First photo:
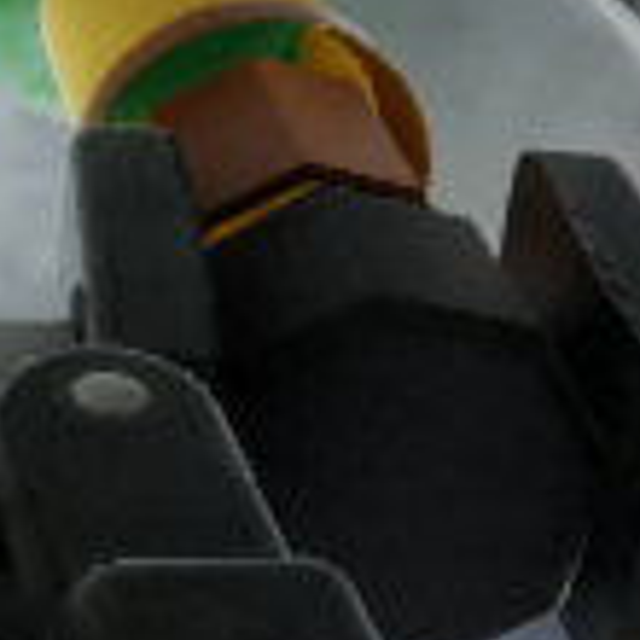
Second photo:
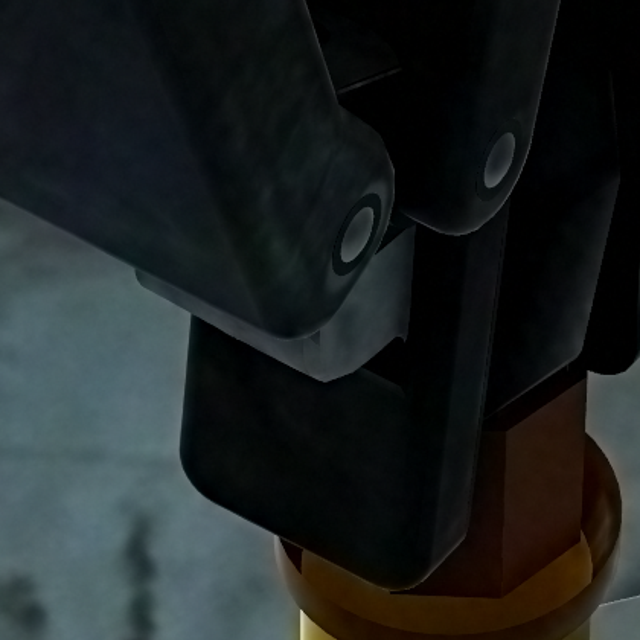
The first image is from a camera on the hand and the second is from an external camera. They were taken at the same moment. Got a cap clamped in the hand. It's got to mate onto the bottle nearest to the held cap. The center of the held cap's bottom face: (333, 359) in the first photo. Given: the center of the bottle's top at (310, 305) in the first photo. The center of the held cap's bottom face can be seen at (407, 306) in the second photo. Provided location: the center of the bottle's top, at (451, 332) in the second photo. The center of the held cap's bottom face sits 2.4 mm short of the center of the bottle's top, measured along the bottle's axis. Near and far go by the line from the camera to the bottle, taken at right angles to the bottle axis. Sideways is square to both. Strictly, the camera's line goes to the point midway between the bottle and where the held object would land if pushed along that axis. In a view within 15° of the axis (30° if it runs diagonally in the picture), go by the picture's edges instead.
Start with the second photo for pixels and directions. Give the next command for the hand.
Tilt the cap's back end 7° left, pivoting on its leading end. Move the cap 3.3 mm right. Then push it straight on.
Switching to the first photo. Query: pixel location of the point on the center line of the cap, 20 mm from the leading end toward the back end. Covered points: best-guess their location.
(391, 495)
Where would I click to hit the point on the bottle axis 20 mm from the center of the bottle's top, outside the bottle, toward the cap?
(385, 463)
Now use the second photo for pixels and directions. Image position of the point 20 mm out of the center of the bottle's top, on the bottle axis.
(454, 137)
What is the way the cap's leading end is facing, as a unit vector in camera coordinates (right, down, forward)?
[-0.11, 0.74, 0.67]
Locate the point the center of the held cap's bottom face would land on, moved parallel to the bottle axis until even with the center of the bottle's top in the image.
(407, 328)
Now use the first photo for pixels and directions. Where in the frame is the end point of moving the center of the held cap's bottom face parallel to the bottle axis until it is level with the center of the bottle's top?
(325, 342)
